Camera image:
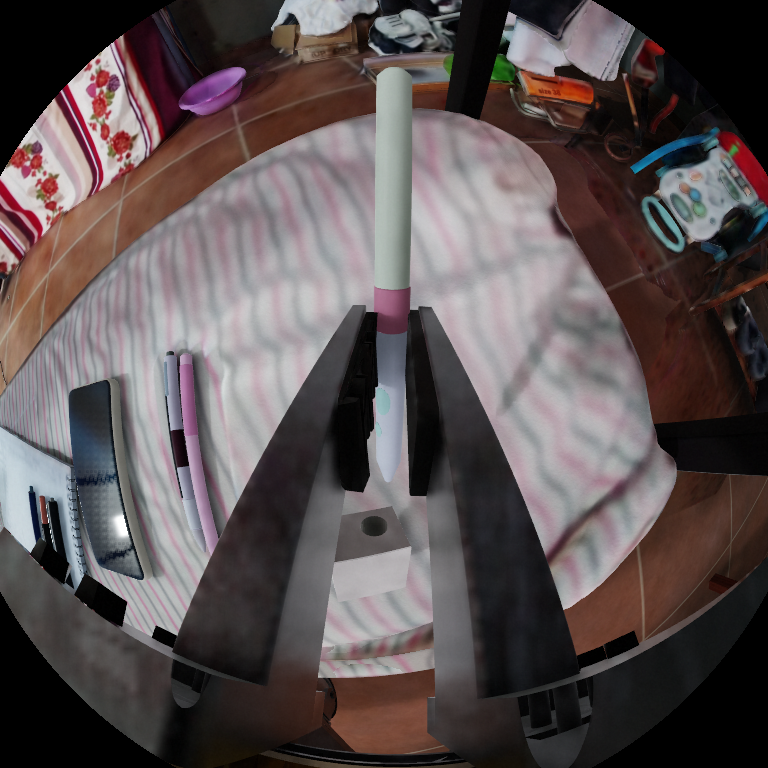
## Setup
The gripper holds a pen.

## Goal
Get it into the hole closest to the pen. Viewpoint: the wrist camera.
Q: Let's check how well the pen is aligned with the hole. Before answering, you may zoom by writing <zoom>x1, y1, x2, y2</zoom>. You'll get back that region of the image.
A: <zoom>320, 410, 480, 570</zoom>
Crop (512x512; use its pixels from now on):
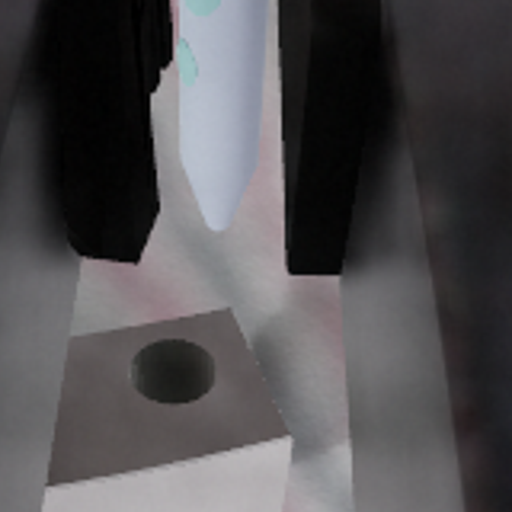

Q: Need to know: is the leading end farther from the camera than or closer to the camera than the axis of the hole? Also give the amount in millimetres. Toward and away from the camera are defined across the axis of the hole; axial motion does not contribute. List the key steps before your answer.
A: Leading end at x=218, y=221, hole at x=173, y=371
Gap along the axis ≈ 21.9 mm
Pushed straight in, it lands at x=214, y=339
Its miss has a component of 32.4 px farther from the camera
Scale that way ≈ 5.46 px/mm
Offset = 32.4 / 5.46 = 5.9 mm
=> 5.9 mm farther

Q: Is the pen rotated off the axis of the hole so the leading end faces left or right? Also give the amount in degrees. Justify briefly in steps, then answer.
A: Leading end at x=218, y=221
30 mm back along its center line: x=223, y=33
If it were straight, that would be at x=226, y=8
The difference has a component of 3.5 px left
At about 9.58 px/mm, that's 3.5 / 9.58 = 0.4 mm
Its tail end leans asin(0.4 / 30) = 1° that way, so its leading end points right
=> 1 degree right

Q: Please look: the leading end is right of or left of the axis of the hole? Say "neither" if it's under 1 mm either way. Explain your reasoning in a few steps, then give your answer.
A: Leading end at x=218, y=221, hole at x=173, y=371
Gap along the axis ≈ 21.9 mm
Pushed straight in, it lands at x=214, y=339
Its miss has a component of 40.1 px right
Scale that way ≈ 7.48 px/mm
Offset = 40.1 / 7.48 = 5.4 mm
=> Right

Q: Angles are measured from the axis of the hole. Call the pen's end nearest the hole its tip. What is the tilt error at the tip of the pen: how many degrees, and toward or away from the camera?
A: 9° away from the camera

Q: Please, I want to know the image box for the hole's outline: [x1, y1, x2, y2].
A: [129, 339, 217, 404]

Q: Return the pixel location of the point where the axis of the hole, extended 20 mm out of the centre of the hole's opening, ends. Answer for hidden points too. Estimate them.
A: x=173, y=264

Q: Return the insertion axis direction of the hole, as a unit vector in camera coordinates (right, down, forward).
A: [-0.02, 0.92, 0.39]
